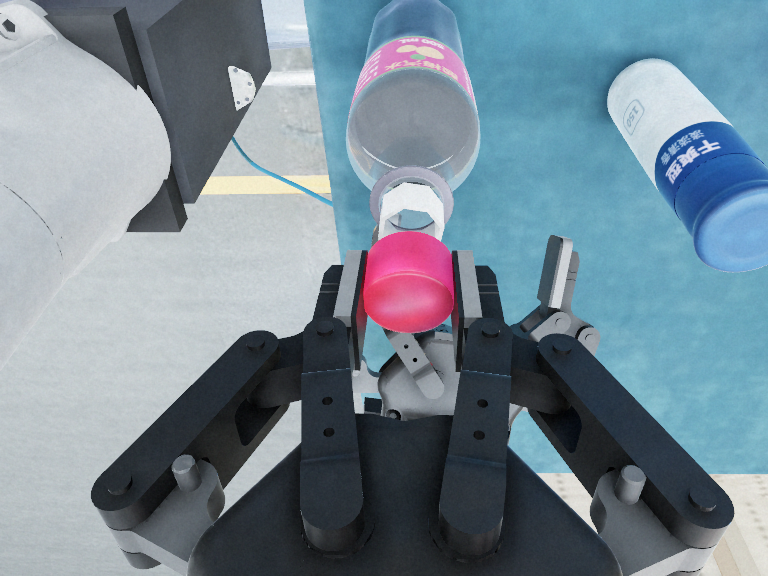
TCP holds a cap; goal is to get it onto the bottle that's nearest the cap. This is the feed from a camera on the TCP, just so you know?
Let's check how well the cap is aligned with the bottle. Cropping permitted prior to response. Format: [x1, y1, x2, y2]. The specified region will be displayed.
[330, 170, 500, 340]
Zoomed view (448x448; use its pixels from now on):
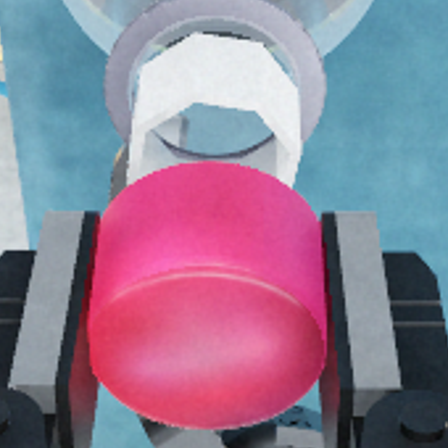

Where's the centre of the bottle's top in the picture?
(212, 167)

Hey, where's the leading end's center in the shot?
(210, 250)

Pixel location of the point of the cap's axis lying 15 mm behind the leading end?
(206, 332)

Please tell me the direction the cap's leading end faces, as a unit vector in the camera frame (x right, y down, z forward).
[0.06, -0.70, 0.71]

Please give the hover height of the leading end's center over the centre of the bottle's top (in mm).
15.9 mm

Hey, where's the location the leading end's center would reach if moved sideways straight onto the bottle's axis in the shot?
(211, 236)

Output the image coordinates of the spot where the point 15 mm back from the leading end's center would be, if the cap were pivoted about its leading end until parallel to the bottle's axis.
(208, 324)

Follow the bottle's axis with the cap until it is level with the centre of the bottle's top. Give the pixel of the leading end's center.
(211, 181)

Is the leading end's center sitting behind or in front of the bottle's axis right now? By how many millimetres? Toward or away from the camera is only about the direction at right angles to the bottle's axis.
Behind, 2.3 mm

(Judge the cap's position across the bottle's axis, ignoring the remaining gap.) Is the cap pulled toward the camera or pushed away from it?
pushed

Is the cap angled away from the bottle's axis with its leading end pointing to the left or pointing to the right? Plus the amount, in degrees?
Right, 1 degree

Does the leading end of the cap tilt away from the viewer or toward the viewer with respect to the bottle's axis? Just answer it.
Toward
